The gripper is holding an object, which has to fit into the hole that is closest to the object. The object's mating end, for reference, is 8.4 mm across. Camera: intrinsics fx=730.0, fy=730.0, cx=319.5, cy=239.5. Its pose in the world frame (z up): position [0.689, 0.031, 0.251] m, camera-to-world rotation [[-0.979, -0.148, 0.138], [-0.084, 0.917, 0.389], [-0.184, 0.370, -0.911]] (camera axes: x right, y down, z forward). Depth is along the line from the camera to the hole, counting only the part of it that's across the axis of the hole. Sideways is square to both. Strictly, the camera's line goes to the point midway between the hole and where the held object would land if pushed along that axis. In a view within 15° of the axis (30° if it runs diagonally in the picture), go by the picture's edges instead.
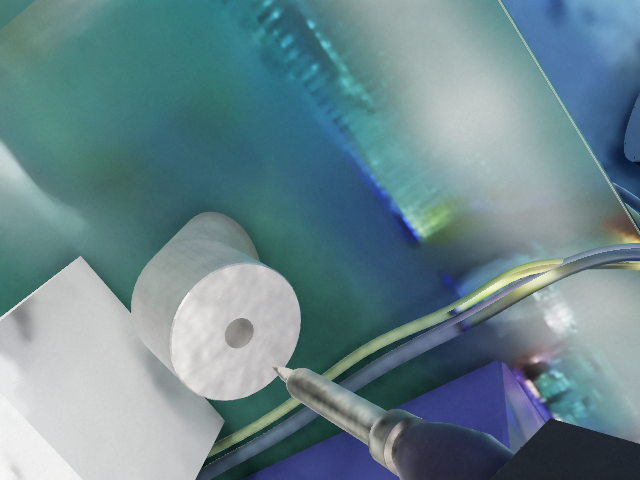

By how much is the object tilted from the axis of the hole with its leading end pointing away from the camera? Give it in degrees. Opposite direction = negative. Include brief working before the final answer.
If it were straight, the object would be seen about 37° from end-on
It's seen about 30° from end-on
Its tail end leans 37 - 30 = 7° closer to the camera, so its leading end points farther from the camera
So: 7
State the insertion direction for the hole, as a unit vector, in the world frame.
[0.66, 0.16, -0.73]
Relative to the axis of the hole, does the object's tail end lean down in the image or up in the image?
Up
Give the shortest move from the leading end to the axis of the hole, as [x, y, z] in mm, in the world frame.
[-1.0, -1.2, -1.2]
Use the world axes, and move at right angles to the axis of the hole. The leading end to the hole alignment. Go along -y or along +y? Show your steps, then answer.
Move down in the image ≈ -2.0 mm, along [0.44, 0.71, 0.56]
Move farther from the camera ≈ 0.3 mm, along [-0.61, 0.69, -0.40]
y: -2.0 × 0.71 + 0.3 × 0.69 = -1.2 mm
So: -y
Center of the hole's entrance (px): (239, 333)
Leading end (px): (273, 367)
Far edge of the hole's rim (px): (250, 341)
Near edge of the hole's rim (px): (228, 325)
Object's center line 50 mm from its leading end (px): (369, 423)
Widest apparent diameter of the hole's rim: 32 px
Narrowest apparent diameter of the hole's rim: 27 px
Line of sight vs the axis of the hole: 33°
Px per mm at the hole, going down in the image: 3.2
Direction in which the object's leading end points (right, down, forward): [-0.49, -0.10, 0.87]
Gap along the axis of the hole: 25.6 mm
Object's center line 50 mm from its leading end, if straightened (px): (377, 445)
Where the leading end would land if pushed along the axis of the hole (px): (234, 337)
